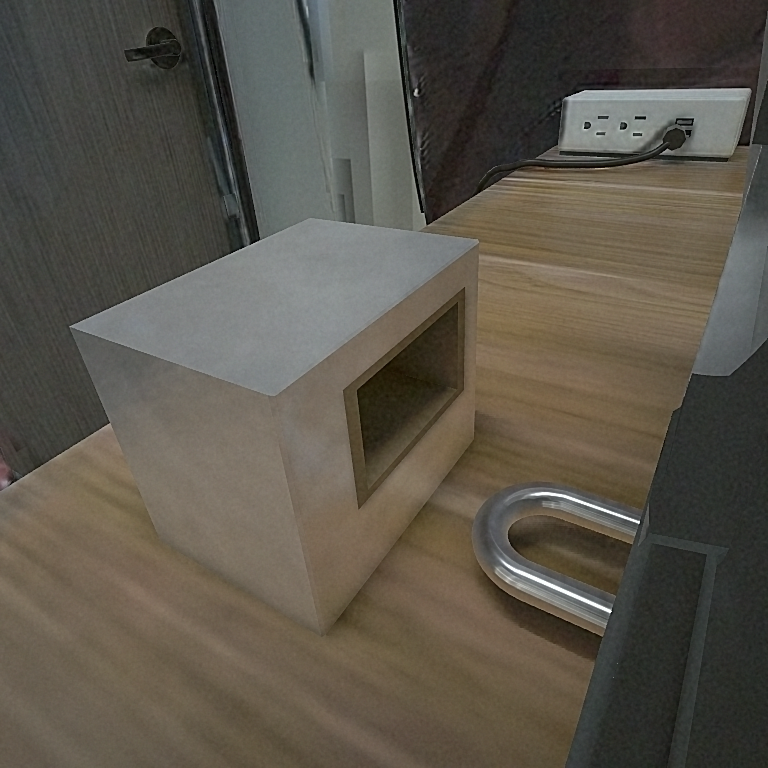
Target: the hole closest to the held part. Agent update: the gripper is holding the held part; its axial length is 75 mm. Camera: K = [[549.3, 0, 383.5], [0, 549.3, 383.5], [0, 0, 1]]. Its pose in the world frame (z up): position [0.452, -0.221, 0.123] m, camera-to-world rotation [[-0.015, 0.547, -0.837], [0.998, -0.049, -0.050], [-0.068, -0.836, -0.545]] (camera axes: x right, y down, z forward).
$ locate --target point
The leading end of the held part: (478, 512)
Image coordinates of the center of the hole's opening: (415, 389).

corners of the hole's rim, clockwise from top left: (356, 390), (457, 301), (457, 389), (368, 489)
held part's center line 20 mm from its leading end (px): (562, 544)
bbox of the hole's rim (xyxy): [356, 301, 457, 489]
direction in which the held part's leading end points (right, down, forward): [-0.84, -0.24, 0.48]
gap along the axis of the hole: 18.9 mm
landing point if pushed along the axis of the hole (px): (408, 486)
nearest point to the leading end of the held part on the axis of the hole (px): (491, 411)
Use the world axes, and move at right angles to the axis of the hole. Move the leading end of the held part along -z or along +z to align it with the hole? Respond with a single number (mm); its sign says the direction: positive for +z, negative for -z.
26.0
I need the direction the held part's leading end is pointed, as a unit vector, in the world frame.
[-0.52, -0.85, -0.01]
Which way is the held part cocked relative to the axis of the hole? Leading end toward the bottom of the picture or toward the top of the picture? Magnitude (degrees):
1° down
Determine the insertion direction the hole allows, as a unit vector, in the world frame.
[-0.53, -0.85, 0.00]
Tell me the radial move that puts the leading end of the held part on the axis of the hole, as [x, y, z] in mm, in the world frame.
[-4.6, 2.9, 26.0]
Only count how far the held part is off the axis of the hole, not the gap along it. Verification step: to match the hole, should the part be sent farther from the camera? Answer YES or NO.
NO
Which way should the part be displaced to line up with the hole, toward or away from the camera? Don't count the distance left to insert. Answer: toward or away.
toward
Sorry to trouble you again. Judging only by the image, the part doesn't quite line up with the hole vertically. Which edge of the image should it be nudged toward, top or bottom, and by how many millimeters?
Top, 22.6 mm
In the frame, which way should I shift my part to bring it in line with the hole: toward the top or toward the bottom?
top
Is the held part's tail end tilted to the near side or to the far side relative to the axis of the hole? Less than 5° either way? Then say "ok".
ok
